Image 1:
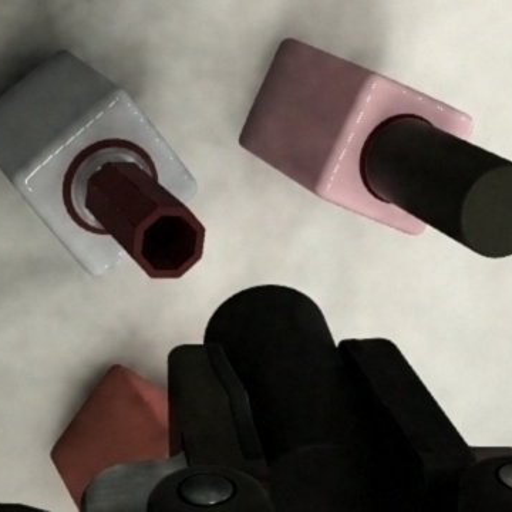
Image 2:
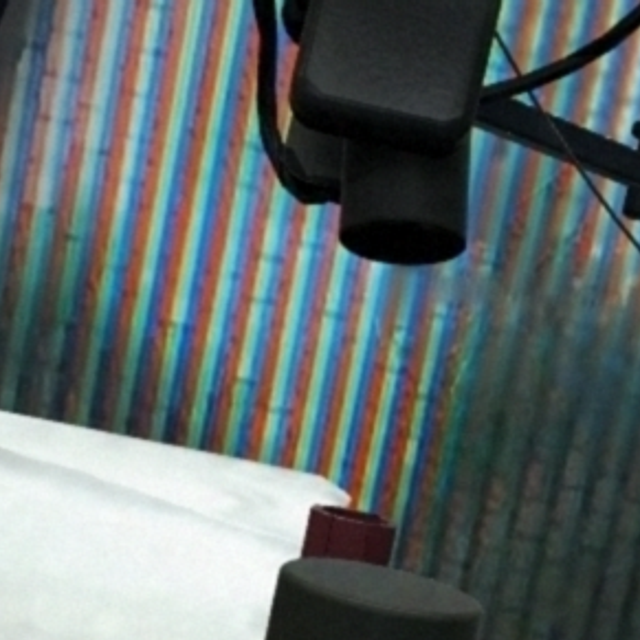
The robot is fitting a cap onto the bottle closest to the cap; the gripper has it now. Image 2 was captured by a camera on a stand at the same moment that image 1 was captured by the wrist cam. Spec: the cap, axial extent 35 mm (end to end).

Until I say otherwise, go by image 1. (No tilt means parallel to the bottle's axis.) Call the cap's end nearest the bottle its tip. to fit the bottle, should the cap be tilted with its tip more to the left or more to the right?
left
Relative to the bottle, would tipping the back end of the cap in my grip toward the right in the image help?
Yes
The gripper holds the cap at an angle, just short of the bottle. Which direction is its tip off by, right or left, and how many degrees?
Right, 13.1 degrees
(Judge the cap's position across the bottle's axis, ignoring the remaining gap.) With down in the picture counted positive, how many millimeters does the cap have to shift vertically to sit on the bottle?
-1.5 mm
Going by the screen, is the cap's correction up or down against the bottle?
The correction is up on the screen.
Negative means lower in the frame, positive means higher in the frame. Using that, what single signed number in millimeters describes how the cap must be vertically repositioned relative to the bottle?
+1.5 mm
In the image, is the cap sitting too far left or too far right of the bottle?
Right
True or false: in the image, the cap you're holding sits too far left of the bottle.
False
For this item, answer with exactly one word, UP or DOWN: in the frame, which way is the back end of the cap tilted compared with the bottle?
DOWN
